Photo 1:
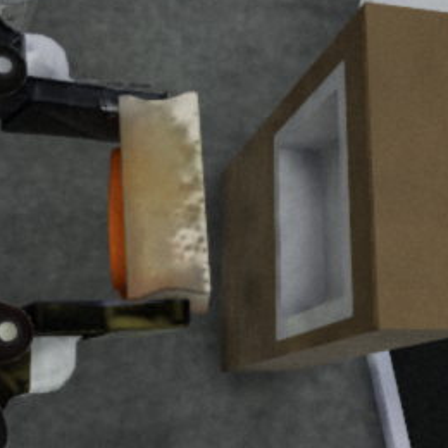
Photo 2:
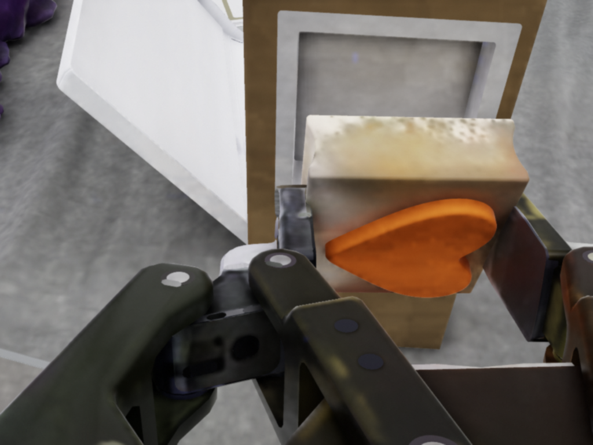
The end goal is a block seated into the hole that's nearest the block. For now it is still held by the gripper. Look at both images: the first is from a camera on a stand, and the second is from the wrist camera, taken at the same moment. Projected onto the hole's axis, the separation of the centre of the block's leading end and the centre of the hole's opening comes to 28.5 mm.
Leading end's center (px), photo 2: (393, 183)
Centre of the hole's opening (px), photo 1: (307, 212)

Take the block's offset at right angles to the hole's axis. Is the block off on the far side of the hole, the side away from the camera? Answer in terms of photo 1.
No

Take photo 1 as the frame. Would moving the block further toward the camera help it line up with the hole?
No
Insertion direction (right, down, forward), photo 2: [0.05, -0.69, 0.72]
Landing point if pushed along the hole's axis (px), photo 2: (388, 119)

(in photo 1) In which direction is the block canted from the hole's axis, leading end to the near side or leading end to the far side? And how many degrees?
Near side, 9 degrees

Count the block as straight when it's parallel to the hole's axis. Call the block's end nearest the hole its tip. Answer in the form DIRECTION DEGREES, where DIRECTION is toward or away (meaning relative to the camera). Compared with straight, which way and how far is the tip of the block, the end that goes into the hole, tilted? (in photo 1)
toward 9
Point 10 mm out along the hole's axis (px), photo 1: (271, 210)

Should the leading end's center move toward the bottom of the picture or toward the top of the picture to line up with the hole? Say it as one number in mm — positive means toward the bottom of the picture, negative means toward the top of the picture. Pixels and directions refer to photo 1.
-0.7
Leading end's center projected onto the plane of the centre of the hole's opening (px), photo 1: (308, 215)
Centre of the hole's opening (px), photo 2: (384, 121)
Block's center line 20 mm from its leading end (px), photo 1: (123, 215)
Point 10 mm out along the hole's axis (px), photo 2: (385, 142)
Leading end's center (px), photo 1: (202, 210)

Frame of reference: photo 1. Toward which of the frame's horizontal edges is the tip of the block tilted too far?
Toward the top edge

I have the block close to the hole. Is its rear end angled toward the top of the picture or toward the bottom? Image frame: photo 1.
Bottom
